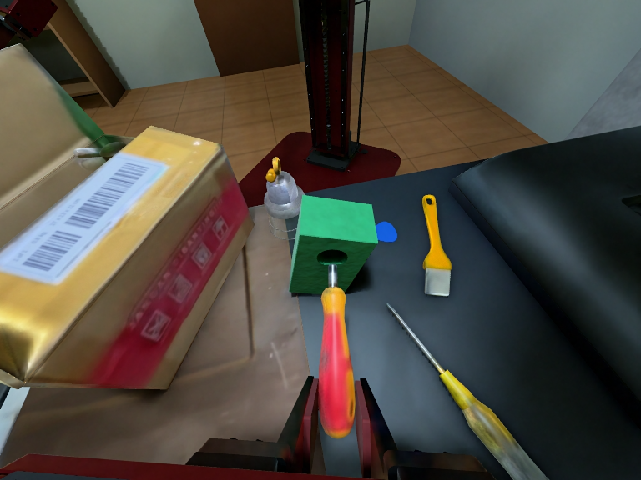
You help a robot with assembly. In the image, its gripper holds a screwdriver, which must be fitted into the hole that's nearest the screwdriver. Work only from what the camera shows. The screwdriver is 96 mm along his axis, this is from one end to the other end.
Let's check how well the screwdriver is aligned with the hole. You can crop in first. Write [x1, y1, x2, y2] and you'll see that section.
[250, 230, 390, 370]
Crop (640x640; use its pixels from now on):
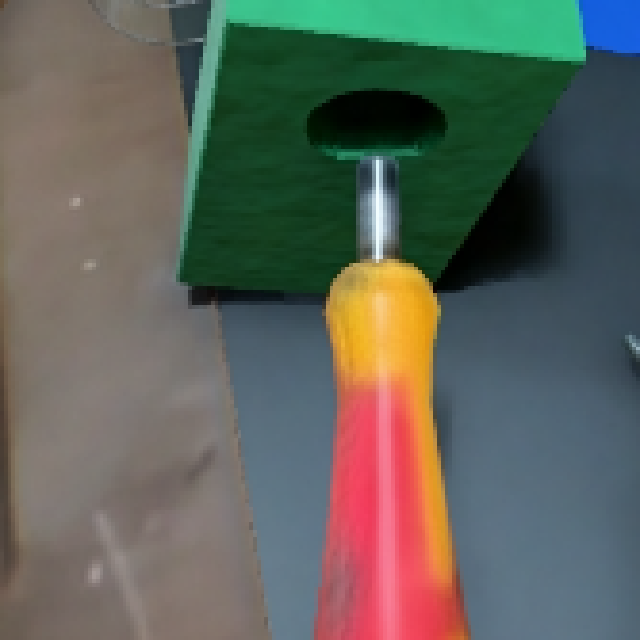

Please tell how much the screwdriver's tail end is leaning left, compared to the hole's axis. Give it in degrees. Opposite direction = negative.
0.0

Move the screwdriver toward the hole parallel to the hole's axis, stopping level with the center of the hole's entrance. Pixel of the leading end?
[376, 121]

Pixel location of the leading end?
[377, 160]

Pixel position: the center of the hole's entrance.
[375, 128]

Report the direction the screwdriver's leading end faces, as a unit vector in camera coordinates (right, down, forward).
[-0.01, -0.92, 0.39]

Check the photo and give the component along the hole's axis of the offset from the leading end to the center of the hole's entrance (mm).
7 mm

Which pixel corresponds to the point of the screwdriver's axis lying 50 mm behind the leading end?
[387, 518]

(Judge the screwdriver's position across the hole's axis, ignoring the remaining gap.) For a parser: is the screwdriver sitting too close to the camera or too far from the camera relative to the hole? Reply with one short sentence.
It is too close to the camera.

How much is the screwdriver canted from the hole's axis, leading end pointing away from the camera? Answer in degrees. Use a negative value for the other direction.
-12.6

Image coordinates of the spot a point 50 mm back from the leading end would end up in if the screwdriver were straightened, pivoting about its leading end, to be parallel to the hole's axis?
[386, 509]
